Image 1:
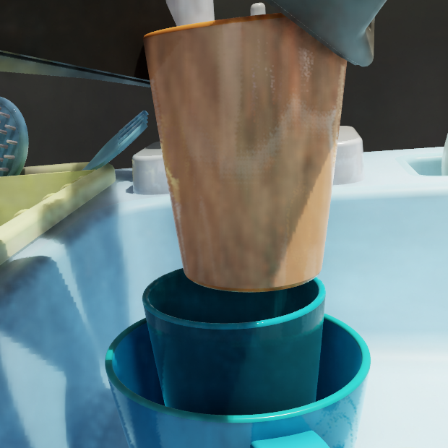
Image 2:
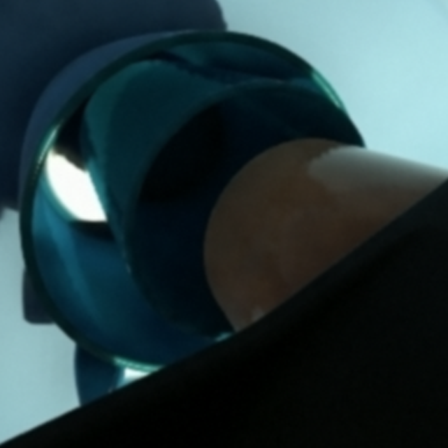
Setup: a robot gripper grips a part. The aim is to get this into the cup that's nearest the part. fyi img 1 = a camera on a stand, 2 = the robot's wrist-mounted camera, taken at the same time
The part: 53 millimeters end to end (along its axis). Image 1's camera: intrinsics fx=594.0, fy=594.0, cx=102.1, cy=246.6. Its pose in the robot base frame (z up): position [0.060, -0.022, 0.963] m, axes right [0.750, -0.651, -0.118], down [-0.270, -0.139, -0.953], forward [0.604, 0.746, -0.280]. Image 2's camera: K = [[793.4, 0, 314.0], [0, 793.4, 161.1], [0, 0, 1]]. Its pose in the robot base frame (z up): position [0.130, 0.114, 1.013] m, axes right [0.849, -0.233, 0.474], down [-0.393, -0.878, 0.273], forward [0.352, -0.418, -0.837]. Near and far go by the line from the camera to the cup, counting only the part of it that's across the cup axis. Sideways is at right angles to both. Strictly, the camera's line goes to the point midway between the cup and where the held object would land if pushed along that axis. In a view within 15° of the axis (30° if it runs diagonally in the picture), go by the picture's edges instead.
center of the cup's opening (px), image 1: (230, 288)
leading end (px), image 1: (250, 270)
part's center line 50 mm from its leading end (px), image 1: (243, 38)
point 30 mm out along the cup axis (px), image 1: (222, 158)
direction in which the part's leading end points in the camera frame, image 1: [0.10, 0.96, 0.26]
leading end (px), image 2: (296, 235)
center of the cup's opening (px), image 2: (260, 216)
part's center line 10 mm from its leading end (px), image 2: (330, 259)
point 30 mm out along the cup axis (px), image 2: (366, 301)
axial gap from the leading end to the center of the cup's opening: 3.9 mm
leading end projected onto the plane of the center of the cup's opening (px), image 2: (284, 226)
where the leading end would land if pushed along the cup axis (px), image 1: (251, 286)
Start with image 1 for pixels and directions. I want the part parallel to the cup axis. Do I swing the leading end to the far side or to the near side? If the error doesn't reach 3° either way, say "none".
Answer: none
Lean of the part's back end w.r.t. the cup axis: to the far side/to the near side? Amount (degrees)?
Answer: far side, 1°
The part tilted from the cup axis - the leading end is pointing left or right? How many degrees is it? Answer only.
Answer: left, 1°
